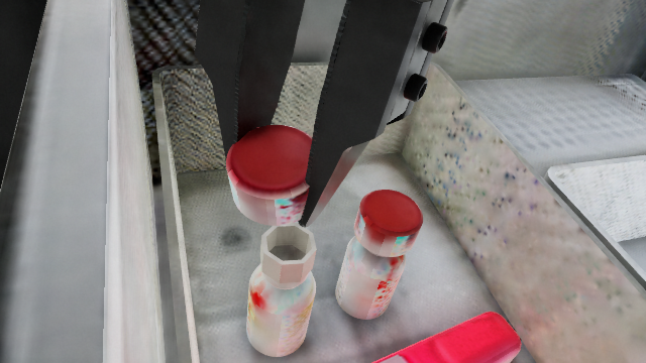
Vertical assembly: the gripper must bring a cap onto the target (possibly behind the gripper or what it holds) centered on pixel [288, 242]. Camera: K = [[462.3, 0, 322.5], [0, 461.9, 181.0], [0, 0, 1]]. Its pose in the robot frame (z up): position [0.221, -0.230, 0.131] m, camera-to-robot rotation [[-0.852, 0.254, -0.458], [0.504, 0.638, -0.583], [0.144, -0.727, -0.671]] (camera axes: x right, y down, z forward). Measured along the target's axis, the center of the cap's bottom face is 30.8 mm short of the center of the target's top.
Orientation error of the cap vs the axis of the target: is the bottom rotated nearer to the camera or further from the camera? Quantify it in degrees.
11 degrees further
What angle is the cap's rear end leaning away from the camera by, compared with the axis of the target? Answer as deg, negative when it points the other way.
-11
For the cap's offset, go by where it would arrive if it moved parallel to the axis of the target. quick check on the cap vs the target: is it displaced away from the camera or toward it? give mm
toward the camera, 8.4 mm
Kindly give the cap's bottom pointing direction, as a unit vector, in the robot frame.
[-0.19, -0.10, -0.98]
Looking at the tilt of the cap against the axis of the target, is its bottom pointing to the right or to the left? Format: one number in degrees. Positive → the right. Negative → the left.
6
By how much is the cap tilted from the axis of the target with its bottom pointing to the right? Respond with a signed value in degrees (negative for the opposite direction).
6
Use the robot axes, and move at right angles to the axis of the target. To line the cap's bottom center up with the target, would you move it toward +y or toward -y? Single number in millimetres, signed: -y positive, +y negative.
4.3
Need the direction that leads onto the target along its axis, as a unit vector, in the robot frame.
[0.00, 0.00, -1.00]
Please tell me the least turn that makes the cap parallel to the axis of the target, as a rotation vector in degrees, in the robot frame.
[6, -11, 0]
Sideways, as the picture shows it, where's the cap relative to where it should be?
Too far left
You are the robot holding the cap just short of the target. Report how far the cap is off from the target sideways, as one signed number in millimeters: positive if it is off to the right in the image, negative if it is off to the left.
-5.2 mm
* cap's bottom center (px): (277, 188)
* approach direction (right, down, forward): [-0.14, 0.73, 0.67]
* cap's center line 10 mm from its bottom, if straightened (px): (280, 159)
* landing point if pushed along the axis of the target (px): (269, 261)
